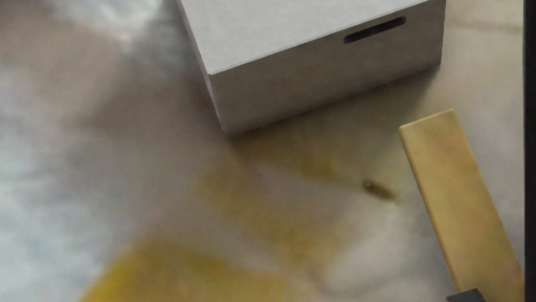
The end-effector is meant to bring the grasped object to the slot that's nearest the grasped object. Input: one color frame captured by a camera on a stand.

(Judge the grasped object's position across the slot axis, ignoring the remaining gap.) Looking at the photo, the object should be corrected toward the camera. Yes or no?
Yes

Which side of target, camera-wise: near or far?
Far.

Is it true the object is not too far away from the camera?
No

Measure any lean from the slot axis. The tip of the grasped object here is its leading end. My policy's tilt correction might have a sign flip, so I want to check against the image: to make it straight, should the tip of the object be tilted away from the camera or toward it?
The tip should be tilted away from the camera.

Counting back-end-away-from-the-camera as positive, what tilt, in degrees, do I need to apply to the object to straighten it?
-5 degrees

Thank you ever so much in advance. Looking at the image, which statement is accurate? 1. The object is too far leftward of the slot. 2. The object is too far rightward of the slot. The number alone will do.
2

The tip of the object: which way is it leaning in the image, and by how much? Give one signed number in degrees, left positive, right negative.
-2°
